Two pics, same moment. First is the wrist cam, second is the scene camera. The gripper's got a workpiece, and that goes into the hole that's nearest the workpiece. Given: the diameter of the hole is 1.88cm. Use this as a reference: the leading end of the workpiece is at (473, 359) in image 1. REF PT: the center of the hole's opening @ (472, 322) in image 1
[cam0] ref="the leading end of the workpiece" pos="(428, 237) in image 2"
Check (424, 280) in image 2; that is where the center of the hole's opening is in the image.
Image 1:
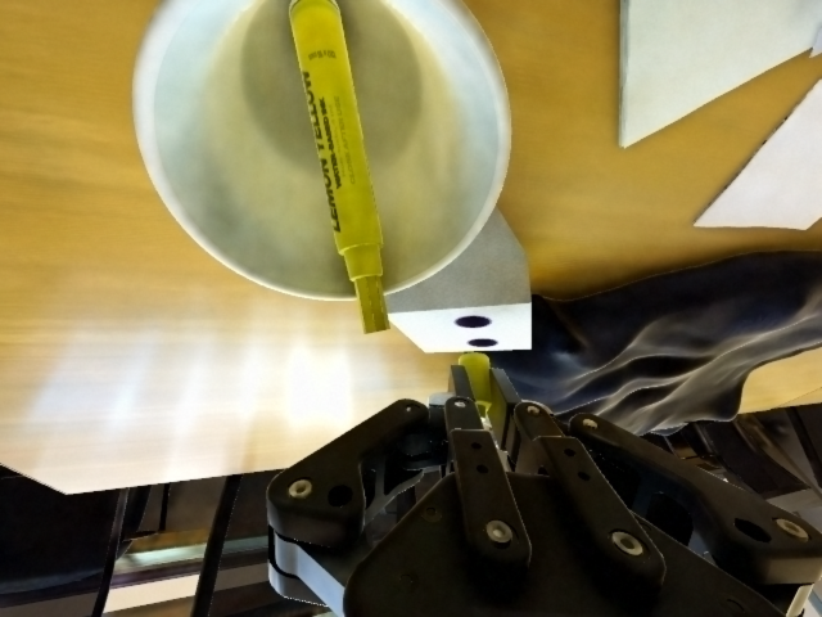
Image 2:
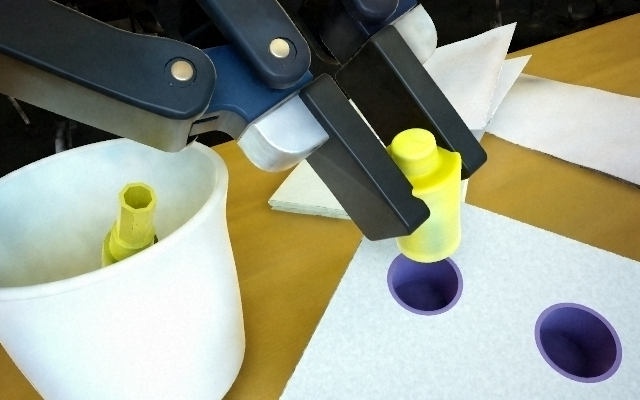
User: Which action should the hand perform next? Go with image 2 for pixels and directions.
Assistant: Swing the workpiece's back end 13.3 deg right and 4.9 deg to the near side, pivoting on its leading end. Move the workpiece 1.6 mm right and 0.7 mm to the near side. Then slide it straight in.

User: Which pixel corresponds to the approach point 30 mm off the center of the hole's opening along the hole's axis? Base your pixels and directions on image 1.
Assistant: (473, 375)

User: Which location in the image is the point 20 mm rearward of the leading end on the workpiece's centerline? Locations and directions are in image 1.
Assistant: (475, 395)

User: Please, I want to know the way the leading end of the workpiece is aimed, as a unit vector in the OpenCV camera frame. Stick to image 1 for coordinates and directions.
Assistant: [0.08, -0.80, 0.59]

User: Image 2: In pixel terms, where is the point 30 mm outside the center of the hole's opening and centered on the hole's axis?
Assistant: (438, 223)

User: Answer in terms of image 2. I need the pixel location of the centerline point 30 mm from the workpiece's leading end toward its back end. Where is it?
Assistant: (413, 148)

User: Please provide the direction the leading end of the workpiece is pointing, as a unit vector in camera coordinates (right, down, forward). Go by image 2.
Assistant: [0.25, 0.68, 0.69]

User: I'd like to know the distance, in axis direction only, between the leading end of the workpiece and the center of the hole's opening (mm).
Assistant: 21.8 mm

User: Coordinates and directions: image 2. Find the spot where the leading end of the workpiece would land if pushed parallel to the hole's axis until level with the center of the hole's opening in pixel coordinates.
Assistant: (419, 276)

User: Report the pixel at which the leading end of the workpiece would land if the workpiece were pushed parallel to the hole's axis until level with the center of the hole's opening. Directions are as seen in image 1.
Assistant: (473, 321)
